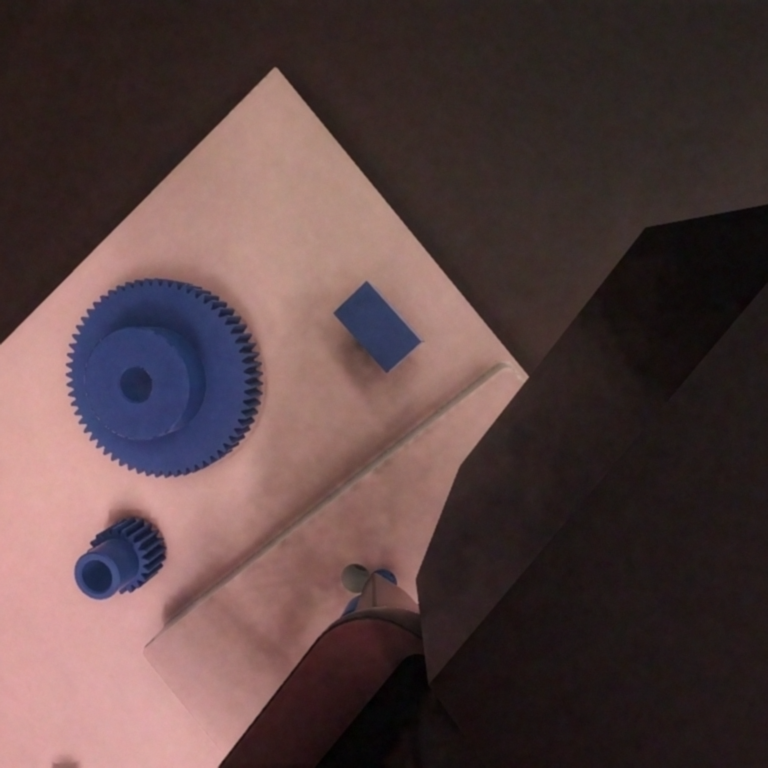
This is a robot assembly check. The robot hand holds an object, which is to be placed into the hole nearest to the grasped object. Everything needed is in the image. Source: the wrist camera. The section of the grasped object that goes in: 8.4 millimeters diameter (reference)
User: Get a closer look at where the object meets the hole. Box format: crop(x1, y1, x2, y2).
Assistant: crop(310, 500, 470, 660)
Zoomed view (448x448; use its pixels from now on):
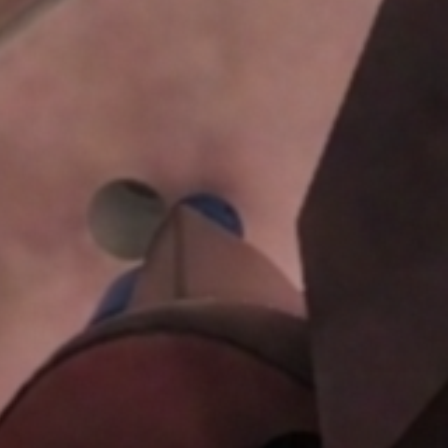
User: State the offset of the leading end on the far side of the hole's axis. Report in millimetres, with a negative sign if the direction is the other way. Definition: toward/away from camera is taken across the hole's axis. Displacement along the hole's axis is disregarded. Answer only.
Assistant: -3
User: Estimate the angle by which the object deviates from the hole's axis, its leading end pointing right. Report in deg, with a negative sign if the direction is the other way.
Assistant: +3
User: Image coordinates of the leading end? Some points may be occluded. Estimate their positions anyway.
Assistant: (204, 230)
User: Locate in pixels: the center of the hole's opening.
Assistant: (127, 220)
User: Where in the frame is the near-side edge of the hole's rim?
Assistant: (140, 183)
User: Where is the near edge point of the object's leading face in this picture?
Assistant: (217, 194)
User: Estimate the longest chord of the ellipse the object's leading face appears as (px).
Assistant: 81 px
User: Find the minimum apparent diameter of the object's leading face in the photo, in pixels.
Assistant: 74 px
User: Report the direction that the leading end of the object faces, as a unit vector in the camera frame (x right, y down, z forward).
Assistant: [0.17, -0.06, 0.98]
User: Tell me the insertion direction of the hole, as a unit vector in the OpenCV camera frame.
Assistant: [0.14, -0.11, 0.98]
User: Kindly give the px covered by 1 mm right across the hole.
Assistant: 9.4
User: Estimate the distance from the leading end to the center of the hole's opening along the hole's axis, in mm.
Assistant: 2 mm
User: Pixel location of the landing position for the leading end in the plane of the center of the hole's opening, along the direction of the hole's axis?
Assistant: (206, 222)
